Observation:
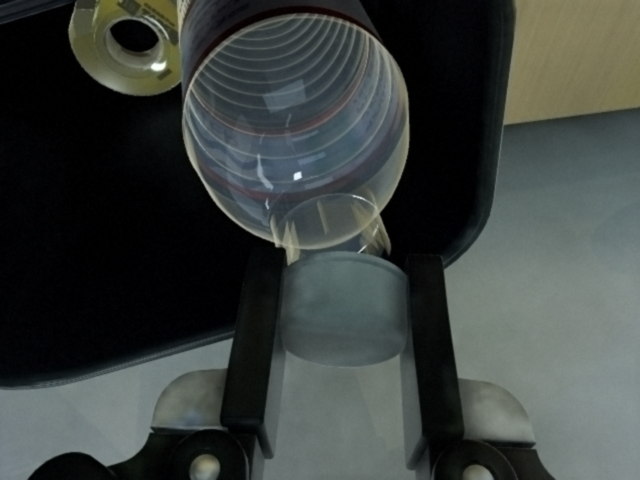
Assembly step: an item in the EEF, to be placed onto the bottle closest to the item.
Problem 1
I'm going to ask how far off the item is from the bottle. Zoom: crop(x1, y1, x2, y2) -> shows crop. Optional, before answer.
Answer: crop(200, 160, 430, 390)
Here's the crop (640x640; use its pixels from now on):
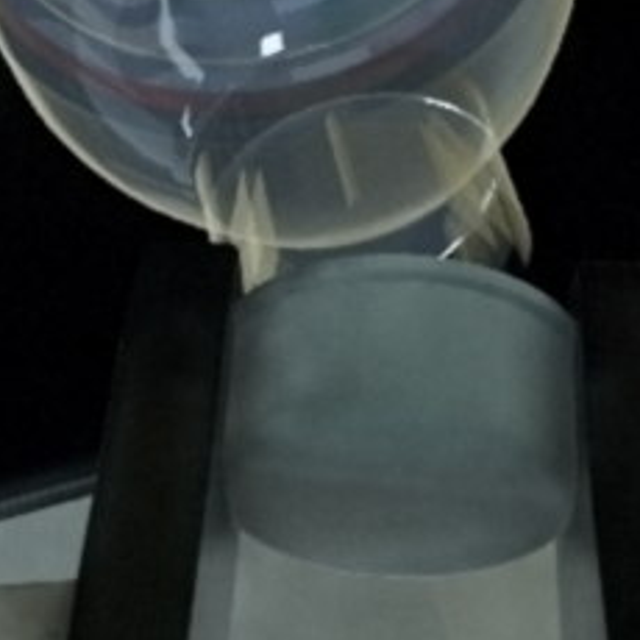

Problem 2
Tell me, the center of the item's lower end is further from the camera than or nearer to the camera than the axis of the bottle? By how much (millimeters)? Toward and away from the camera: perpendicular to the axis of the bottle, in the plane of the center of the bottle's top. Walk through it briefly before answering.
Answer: Leading end at (399, 363), bottle at (379, 282)
Gap along the axis ≈ 6.6 mm
Pushed straight on, it lands at (380, 296)
Its miss has a component of 13.8 px further from the camera
Scale that way ≈ 7.22 px/mm
Offset = 13.8 / 7.22 = 1.9 mm
Answer: 1.9 mm further

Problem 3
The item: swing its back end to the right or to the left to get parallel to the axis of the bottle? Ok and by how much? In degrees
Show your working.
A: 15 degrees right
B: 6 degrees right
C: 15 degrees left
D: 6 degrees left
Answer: Leading end at (399, 363)
10 mm back along its center line: (395, 479)
If it were straight, that would be at (431, 474)
The difference has a component of 35.4 px to the left
At about 13.61 px/mm, that's 35.4 / 13.61 = 2.6 mm
Its back end leans asin(2.6 / 10) = 15° that way, so its leading end points to the right
Answer: A

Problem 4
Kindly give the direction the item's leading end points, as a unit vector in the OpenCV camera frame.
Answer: [0.06, -0.79, 0.61]

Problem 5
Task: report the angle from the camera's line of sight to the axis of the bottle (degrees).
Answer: 54

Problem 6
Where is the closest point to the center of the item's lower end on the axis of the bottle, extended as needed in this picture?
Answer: (399, 349)
